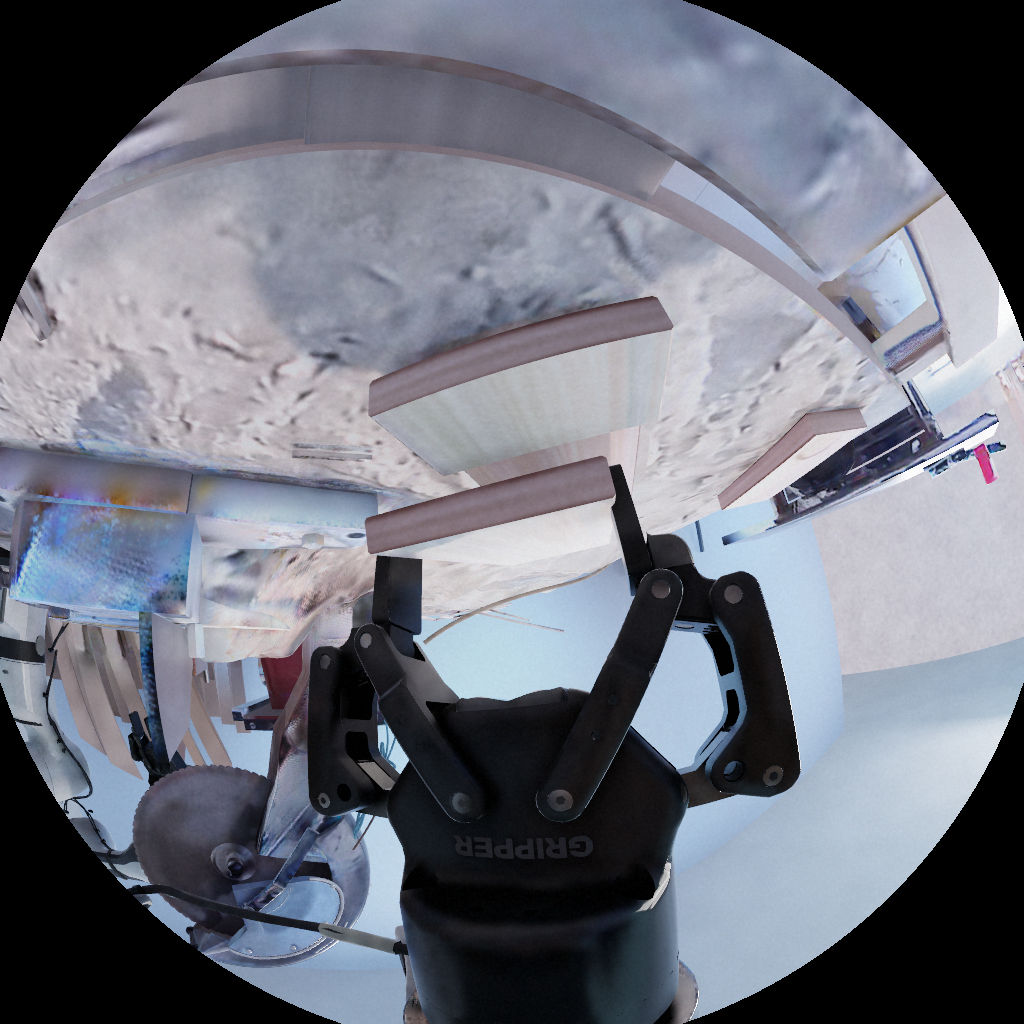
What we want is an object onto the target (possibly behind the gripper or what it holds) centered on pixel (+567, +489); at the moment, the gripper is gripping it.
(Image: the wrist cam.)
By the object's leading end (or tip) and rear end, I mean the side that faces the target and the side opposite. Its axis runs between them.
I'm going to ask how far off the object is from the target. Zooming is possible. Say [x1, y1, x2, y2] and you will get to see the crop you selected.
[260, 200, 820, 760]
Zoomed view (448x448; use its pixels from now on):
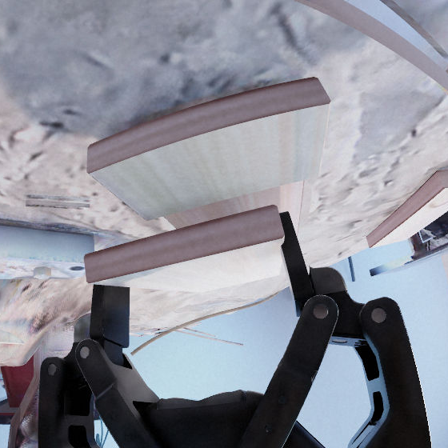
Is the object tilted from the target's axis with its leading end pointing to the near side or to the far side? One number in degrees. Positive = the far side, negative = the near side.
-6
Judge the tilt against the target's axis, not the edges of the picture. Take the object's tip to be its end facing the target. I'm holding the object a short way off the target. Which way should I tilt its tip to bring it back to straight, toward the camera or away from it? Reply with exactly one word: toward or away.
away
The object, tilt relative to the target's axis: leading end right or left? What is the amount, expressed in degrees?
1 degree left
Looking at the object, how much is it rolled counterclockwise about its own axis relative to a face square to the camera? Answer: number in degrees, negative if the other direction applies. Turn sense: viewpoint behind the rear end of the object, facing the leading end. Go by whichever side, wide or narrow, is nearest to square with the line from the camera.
10
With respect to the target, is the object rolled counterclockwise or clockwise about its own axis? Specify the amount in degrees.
0 degrees
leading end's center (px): [218, 260]
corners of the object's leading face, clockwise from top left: [83, 254], [276, 203], [277, 262], [197, 280]
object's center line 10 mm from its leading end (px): [221, 275]
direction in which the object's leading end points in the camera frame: [-0.19, -0.96, 0.20]
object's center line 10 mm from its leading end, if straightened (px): [221, 275]
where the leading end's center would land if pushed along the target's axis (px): [213, 235]
